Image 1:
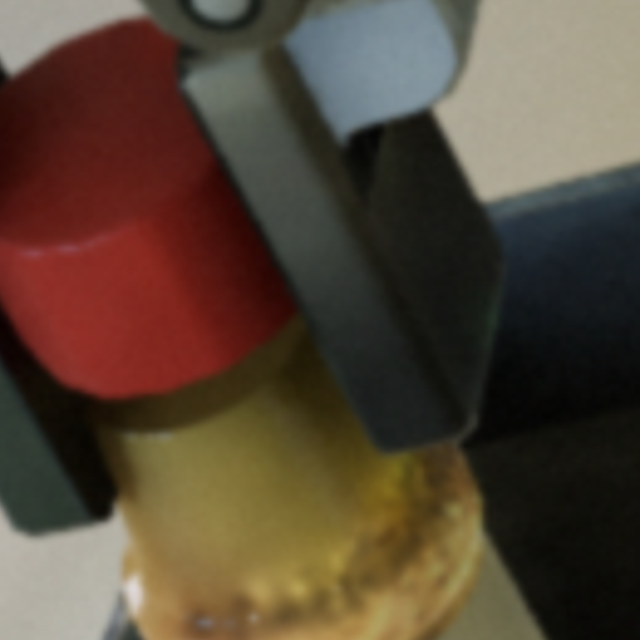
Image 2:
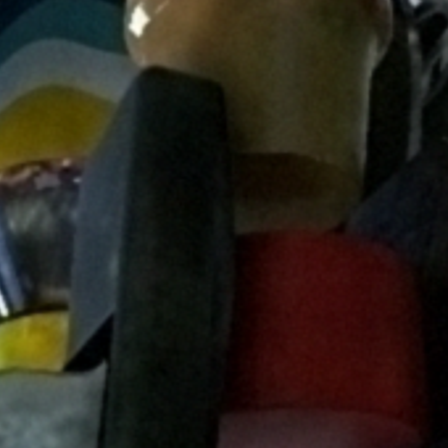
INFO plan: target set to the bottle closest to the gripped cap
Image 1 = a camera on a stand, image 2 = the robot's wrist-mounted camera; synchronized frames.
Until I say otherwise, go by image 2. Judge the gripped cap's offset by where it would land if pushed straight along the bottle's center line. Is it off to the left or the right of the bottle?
right
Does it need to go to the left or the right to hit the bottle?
left
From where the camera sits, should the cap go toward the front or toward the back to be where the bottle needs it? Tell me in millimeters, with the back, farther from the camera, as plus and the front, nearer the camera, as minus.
-2.6 mm
